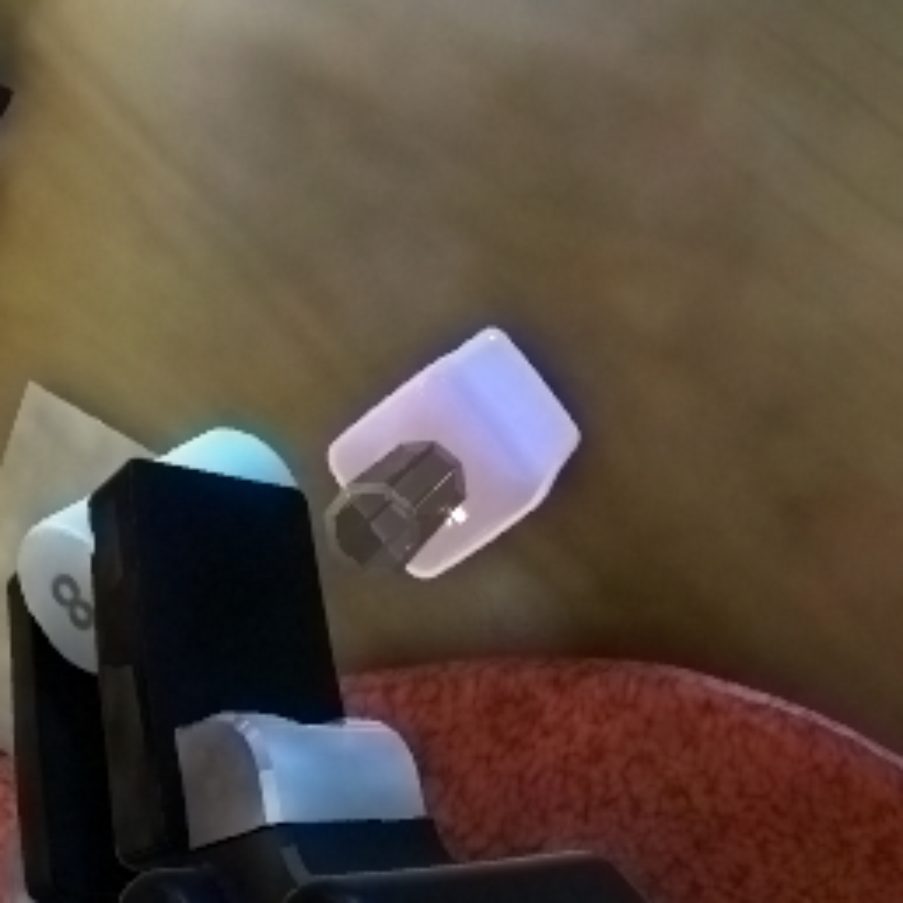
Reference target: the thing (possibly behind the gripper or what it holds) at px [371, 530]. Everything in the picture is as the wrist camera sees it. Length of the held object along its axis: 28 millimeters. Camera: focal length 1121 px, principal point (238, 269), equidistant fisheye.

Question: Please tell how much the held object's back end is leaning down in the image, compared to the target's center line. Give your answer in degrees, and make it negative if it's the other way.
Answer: 9

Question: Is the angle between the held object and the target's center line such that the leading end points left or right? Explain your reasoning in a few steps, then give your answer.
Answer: Leading end at (242, 500)
20 mm back along its center line: (124, 572)
If it were straight, that would be at (157, 553)
The difference has a component of 37.7 px left
At about 8.66 px/mm, that's 37.7 / 8.66 = 4.4 mm
Its back end leans asin(4.4 / 20) = 13° that way, so its leading end points right
So: Right

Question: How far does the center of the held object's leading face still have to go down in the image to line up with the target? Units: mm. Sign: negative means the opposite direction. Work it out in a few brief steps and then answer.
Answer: Leading end at (242, 500), target at (371, 530)
Gap along the axis ≈ 18.5 mm
Pushed straight on, it lands at (302, 461)
Its miss has a component of 60.9 px up in the image
Scale that way ≈ 7.34 px/mm
Offset = 60.9 / 7.34 = 8.3 mm
So: 8.3
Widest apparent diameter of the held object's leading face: 153 px
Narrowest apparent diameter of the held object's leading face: 107 px
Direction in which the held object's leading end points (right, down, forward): [0.61, -0.23, 0.76]
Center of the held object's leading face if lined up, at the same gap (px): (319, 579)
